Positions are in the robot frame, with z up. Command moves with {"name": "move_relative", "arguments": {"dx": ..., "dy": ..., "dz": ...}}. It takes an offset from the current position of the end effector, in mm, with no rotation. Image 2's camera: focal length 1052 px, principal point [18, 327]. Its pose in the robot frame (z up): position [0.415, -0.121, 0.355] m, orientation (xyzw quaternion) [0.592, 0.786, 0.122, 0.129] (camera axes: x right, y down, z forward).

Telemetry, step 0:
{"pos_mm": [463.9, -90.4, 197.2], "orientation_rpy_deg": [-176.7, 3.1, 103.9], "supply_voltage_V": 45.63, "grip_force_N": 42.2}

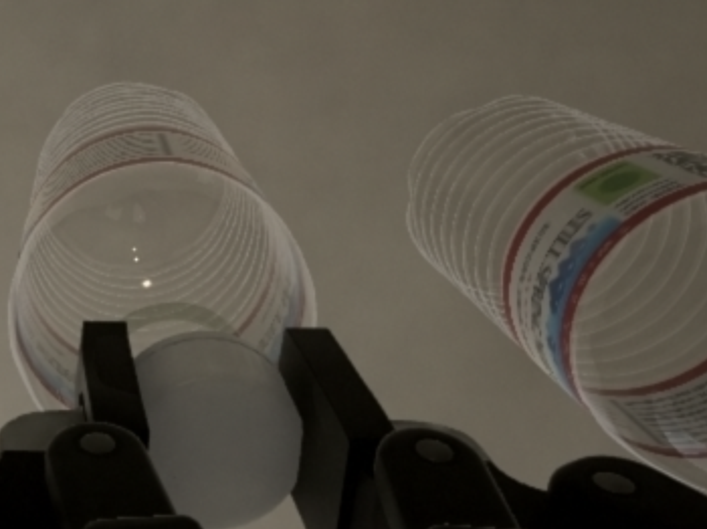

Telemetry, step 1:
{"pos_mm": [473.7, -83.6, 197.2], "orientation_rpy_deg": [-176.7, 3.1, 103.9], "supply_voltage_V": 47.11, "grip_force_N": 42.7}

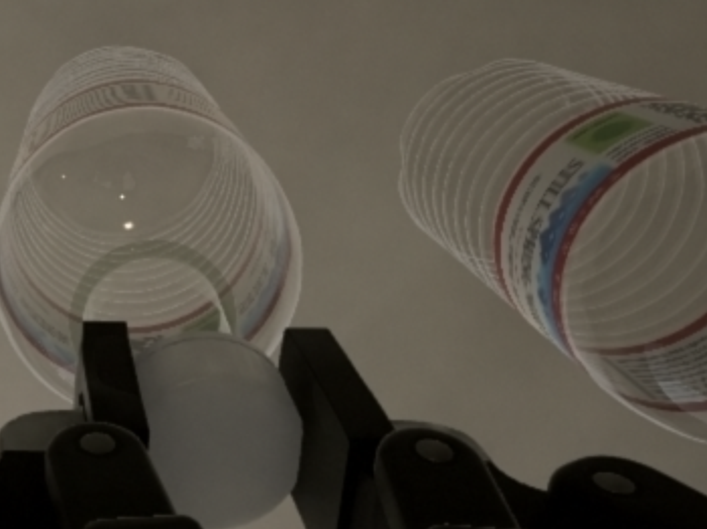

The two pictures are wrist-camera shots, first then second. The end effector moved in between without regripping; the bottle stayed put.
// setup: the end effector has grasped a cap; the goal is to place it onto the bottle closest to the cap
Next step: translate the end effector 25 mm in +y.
{"name": "move_relative", "arguments": {"dx": 0.0, "dy": 25.0, "dz": 0.0}}
